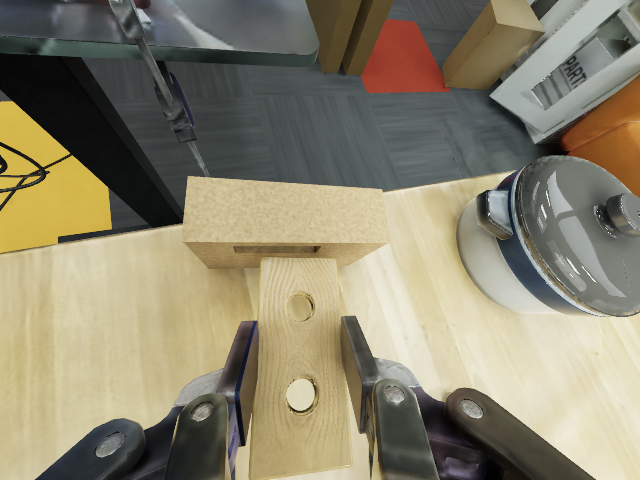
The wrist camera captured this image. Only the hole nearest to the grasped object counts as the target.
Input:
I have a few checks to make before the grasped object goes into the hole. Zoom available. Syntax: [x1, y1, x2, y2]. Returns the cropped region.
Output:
[50, 90, 440, 480]
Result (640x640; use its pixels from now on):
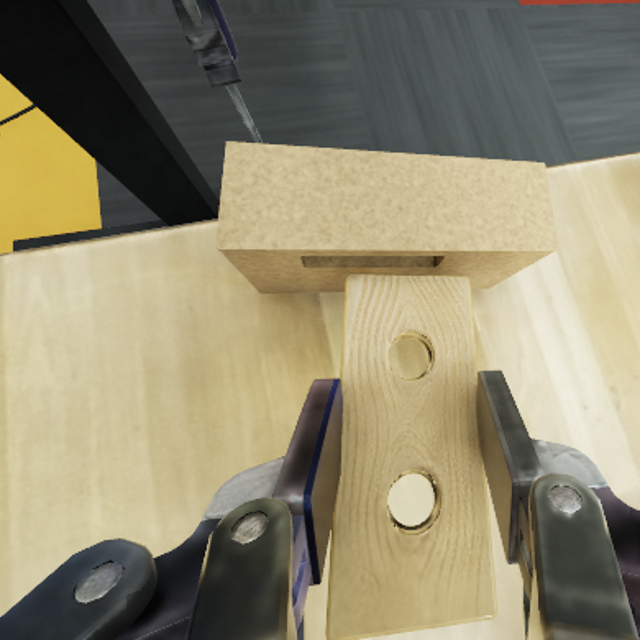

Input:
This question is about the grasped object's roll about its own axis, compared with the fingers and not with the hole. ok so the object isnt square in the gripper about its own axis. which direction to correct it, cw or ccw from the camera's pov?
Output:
ccw

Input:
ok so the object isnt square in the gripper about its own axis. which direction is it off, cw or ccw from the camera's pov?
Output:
cw

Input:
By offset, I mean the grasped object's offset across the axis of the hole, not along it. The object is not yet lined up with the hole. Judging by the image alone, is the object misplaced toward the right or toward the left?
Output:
Toward the right

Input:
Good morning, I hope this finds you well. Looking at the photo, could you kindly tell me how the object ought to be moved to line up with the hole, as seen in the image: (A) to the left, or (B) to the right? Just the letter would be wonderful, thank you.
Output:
A

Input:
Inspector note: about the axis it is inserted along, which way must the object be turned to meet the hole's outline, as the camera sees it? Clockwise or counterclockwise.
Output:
clockwise

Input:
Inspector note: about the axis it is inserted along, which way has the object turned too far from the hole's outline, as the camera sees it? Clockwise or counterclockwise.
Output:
counterclockwise

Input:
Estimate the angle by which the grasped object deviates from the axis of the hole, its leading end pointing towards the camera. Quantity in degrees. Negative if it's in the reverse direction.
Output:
-9
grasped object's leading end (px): (408, 277)
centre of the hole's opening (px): (374, 262)
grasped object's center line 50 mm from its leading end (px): (410, 445)
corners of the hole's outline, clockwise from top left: (299, 255), (446, 256), (436, 267), (303, 267)
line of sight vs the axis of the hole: 75°
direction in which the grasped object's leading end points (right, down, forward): [-0.05, -0.90, 0.43]
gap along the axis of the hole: 5.5 mm
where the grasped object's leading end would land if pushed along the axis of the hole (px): (407, 261)
